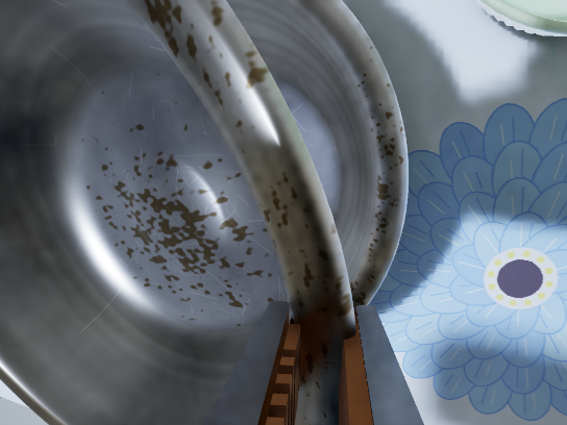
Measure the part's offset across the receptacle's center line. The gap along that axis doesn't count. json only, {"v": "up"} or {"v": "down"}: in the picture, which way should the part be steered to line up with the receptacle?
{"v": "up"}

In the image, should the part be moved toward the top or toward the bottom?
Top

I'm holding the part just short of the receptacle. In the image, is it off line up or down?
down

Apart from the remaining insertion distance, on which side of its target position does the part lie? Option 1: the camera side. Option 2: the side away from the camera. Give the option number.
1

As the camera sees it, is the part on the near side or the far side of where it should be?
the near side

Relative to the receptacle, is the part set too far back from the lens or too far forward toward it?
Too far forward toward the lens, 2.6 mm.

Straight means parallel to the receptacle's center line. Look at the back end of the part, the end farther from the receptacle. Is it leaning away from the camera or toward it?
Away

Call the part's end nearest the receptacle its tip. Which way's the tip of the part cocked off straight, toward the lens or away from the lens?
Toward

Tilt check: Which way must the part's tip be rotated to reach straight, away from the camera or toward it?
The tip must be rotated 8° away from the camera.

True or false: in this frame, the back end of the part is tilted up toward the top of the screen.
False

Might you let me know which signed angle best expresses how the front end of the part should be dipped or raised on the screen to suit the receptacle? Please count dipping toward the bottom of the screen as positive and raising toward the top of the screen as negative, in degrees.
+8°

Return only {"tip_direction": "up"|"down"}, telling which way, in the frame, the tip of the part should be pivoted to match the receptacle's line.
{"tip_direction": "down"}
